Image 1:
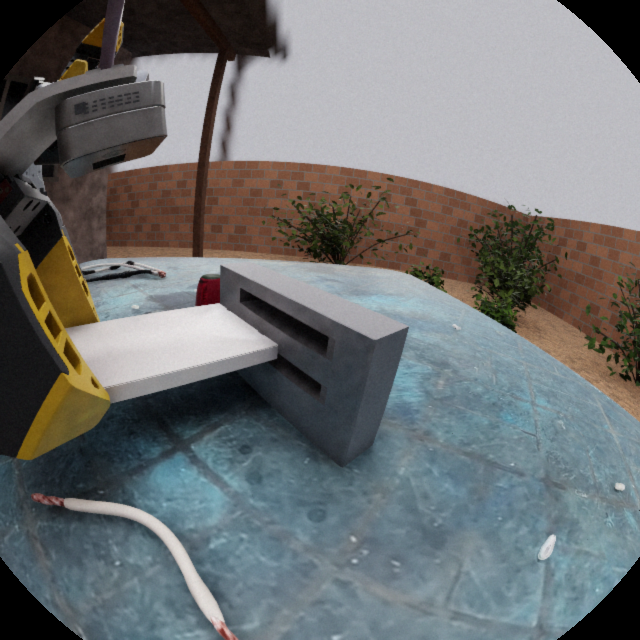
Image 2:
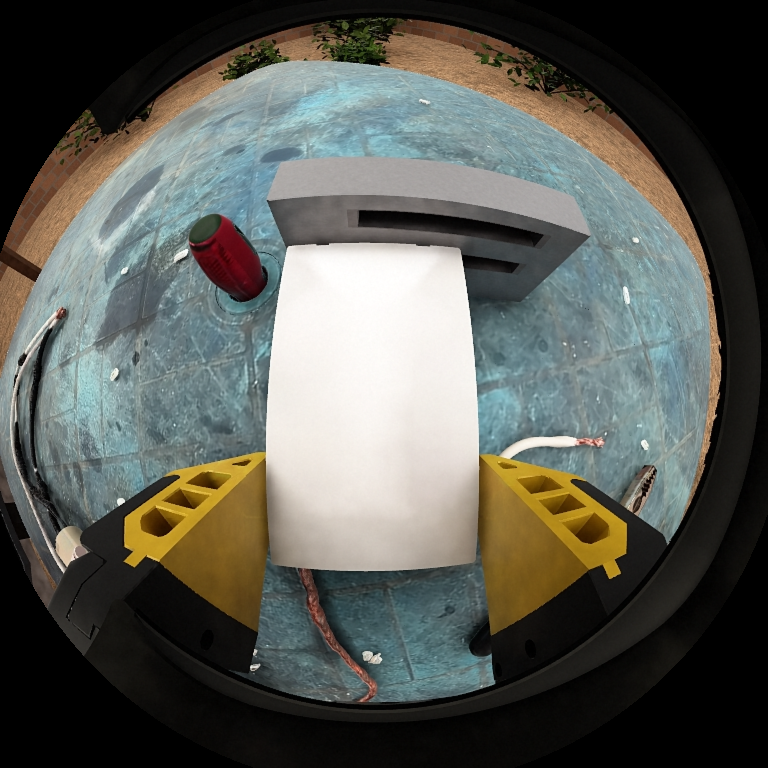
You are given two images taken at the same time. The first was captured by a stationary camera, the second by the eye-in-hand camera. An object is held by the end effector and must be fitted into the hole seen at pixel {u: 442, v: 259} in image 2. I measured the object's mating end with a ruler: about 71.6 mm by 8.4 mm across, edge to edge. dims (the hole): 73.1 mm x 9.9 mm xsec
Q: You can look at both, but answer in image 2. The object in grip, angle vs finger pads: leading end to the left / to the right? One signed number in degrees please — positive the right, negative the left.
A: -1
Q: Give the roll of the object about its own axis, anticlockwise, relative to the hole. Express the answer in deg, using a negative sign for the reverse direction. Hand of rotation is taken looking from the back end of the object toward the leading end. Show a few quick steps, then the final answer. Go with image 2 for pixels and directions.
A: Across its leading end, its midline runs from (289, 251) to (457, 251)
Matched to the hole, that would run from (289, 250) to (457, 252)
So it's rolled about 1° anticlockwise
Final answer: 1
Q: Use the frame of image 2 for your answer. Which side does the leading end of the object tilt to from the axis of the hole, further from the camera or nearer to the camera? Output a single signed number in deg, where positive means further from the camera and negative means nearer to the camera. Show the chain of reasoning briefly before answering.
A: If it were straight, the object would be seen about 52° from end-on
It's seen about 51° from end-on
Its back end leans 52 - 51 = 1° nearer to the camera, so its leading end points further from the camera
Final answer: 1
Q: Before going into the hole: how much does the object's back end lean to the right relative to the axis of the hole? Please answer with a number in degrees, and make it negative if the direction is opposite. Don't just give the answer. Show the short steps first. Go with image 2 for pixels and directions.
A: Leading end at (373, 247)
50 mm back along its center line: (372, 362)
If it were straight, that would be at (370, 363)
The difference has a component of 2.5 px to the right
At about 2.84 px/mm, that's 2.5 / 2.84 = 0.9 mm
Its back end leans asin(0.9 / 50) = 1° that way, so its leading end points to the left
Final answer: 1
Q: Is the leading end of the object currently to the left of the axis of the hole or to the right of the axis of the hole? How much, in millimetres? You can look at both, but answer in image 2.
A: 29.3 mm left
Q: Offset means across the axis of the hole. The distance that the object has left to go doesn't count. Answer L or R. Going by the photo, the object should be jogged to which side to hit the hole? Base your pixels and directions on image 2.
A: R
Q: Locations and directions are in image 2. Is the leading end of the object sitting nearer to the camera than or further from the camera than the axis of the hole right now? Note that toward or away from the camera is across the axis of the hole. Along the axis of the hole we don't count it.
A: Nearer
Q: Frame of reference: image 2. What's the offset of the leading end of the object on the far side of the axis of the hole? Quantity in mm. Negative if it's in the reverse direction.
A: -10.2
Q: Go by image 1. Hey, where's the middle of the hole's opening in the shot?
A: (272, 357)
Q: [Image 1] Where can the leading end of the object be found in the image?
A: (244, 326)
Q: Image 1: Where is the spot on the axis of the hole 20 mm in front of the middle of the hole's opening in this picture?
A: (238, 367)
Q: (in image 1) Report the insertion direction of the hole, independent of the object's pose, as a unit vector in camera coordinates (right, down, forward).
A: [0.72, -0.17, 0.67]
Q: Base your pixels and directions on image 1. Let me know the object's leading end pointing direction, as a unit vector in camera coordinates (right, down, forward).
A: [0.71, -0.15, 0.69]
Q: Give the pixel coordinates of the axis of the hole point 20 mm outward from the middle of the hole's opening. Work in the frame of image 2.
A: (446, 298)
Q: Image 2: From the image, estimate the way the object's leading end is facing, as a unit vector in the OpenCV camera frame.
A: [-0.01, -0.98, 0.20]
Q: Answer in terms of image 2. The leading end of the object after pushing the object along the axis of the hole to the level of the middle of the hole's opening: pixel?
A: (373, 247)
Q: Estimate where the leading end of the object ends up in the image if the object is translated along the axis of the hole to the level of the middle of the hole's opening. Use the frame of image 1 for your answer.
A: (244, 326)
